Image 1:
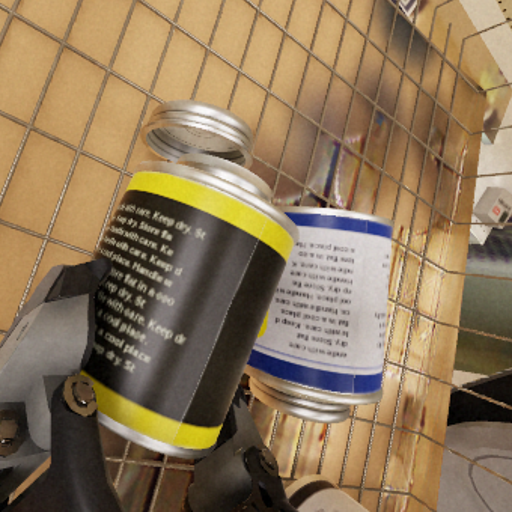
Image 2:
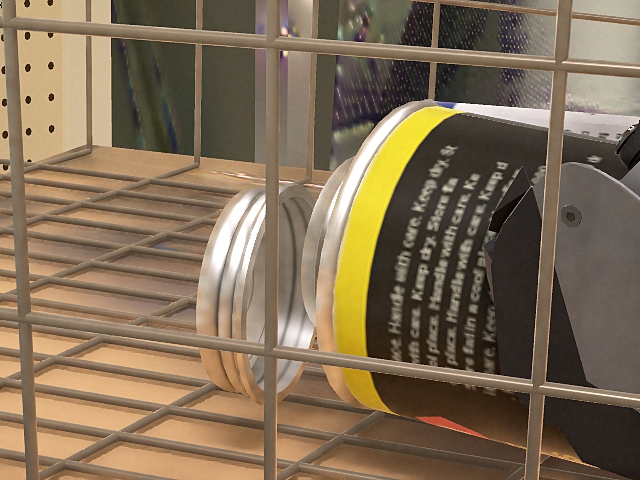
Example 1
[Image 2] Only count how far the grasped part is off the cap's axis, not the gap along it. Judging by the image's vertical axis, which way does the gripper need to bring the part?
Down
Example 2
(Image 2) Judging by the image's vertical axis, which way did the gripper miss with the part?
Up
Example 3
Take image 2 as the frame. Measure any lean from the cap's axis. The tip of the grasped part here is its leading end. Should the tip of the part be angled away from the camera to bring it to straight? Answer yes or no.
no
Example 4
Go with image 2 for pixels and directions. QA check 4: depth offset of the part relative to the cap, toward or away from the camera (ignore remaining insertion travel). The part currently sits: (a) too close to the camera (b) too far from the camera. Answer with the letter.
b
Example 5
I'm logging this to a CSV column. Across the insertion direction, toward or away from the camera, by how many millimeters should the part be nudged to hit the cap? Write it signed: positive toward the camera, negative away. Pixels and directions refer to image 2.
8
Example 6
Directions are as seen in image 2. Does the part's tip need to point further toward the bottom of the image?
Yes
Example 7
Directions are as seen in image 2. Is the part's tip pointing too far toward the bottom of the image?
No
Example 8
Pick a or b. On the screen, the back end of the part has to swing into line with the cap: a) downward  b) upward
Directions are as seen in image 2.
b
